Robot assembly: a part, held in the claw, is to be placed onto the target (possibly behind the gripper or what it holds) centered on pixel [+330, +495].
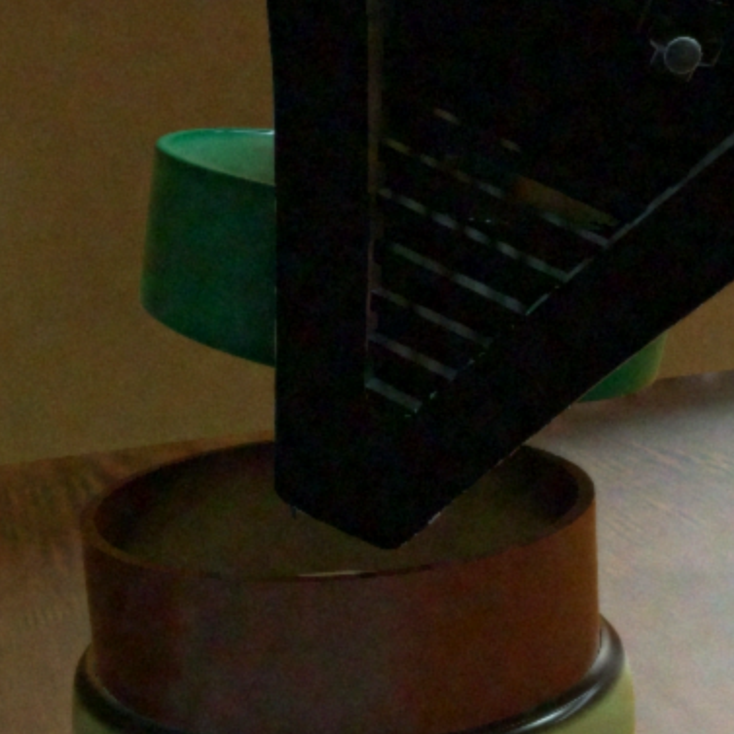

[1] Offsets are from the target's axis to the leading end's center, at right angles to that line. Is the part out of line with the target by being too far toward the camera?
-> No

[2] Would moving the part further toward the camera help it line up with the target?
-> Yes

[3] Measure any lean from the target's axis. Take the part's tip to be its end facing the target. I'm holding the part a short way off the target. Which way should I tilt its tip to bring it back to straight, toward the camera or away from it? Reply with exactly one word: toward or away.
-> toward

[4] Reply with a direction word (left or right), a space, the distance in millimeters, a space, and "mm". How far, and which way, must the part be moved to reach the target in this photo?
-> left 8.9 mm

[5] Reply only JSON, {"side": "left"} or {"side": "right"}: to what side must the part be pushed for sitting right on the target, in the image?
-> {"side": "left"}

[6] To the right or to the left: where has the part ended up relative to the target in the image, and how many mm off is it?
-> To the right, 8.9 mm

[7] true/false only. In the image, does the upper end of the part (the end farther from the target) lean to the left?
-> false

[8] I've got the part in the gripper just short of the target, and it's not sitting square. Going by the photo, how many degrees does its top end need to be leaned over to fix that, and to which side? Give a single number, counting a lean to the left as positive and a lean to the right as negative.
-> 13°

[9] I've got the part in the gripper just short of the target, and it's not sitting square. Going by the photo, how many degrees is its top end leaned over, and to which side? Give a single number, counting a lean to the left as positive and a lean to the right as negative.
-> -13°
